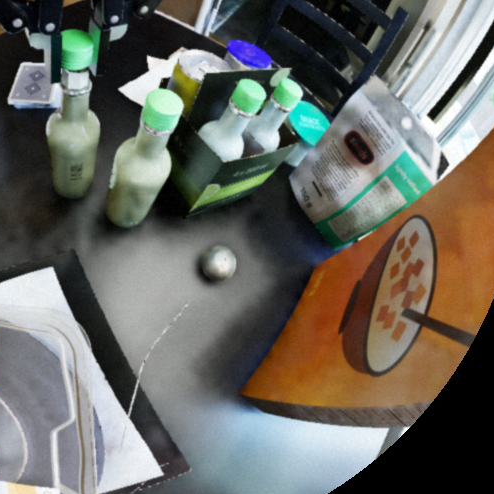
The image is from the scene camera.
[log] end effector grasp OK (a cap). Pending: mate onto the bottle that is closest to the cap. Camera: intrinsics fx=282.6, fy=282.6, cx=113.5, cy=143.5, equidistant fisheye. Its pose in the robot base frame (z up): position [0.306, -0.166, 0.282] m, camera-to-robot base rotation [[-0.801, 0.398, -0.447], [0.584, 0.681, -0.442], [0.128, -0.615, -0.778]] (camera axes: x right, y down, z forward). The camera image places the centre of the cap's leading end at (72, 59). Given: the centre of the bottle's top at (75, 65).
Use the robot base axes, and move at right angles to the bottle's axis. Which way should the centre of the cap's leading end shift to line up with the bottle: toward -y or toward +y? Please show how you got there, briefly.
Move to the right ≈ 2.4 mm, along [-0.85, 0.52, 0.00]
Move further from the camera ≈ 5.5 mm, along [-0.52, -0.85, 0.00]
y: 2.4 × 0.52 + 5.5 × -0.85 = -3.4 mm
Answer: -y
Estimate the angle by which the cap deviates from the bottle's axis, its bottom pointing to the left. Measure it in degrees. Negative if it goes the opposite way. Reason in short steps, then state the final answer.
Bottom at (72, 59)
10 mm back along its center line: (73, 47)
If it were straight, that would be at (73, 47)
The difference has a component of 0.4 px to the right
At about 1.52 px/mm, that's 0.4 / 1.52 = 0.3 mm
Its top leans asin(0.3 / 10) = 2° that way, so its bottom points to the left
Answer: 2
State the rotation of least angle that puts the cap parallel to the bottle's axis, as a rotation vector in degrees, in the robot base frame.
[5, -1, 0]
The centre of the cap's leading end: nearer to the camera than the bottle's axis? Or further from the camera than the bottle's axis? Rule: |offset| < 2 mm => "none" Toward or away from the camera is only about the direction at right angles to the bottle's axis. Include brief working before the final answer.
Bottom at (72, 59), bottle at (75, 65)
Gap along the axis ≈ 9.4 mm
Pushed straight on, it lands at (72, 70)
Its miss has a component of 4.6 px nearer to the camera
Scale that way ≈ 0.84 px/mm
Offset = 4.6 / 0.84 = 5.5 mm
Answer: nearer
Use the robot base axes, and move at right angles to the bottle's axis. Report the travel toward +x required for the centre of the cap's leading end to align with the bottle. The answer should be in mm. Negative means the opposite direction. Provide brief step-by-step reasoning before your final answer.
Move to the right ≈ 2.4 mm, along [-0.85, 0.52, 0.00]
Move further from the camera ≈ 5.5 mm, along [-0.52, -0.85, 0.00]
x: 2.4 × -0.85 + 5.5 × -0.52 = -4.9 mm
Answer: -4.9
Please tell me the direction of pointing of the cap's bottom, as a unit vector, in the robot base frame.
[-0.02, -0.09, -1.00]
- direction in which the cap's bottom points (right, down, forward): [-0.16, 0.54, 0.82]
